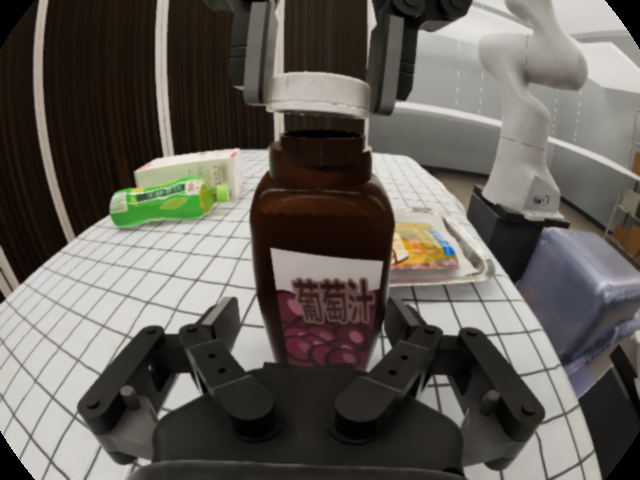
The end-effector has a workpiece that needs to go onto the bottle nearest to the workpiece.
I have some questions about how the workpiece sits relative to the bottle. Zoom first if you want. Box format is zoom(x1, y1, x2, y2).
zoom(220, 40, 400, 220)
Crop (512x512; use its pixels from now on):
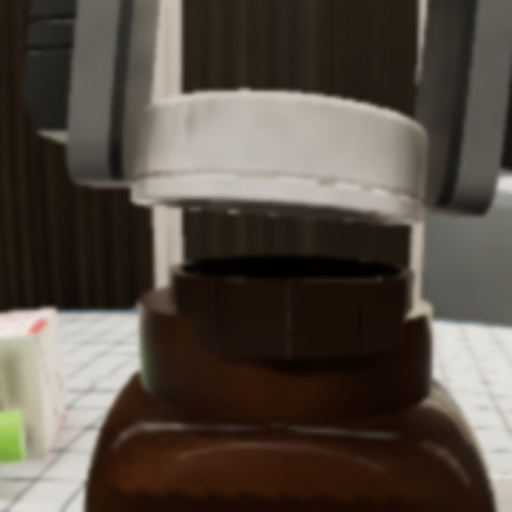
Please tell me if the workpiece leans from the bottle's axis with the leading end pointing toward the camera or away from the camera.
Toward
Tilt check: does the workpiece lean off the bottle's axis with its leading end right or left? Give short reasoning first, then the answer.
Leading end at x=276, y=209
10 mm back along its center line: x=282, y=138
If it were straight, that would be at x=277, y=137
The difference has a component of 5.2 px right
At about 7.61 px/mm, that's 5.2 / 7.61 = 0.7 mm
Its upper end leans asin(0.7 / 10) = 4° that way, so its leading end points left
Answer: Left
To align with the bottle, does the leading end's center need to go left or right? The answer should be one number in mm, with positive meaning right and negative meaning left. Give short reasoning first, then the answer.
Leading end at x=276, y=209, bottle at x=291, y=266
Gap along the axis ≈ 7.7 mm
Pushed straight on, it lands at x=276, y=264
Its miss has a component of 15.0 px left
Scale that way ≈ 7.43 px/mm
Offset = 15.0 / 7.43 = 2.0 mm
Answer: 2.0
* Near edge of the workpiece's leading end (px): x=276, y=201
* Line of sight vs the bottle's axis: 84°
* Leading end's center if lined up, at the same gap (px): x=292, y=210
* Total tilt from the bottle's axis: 6°
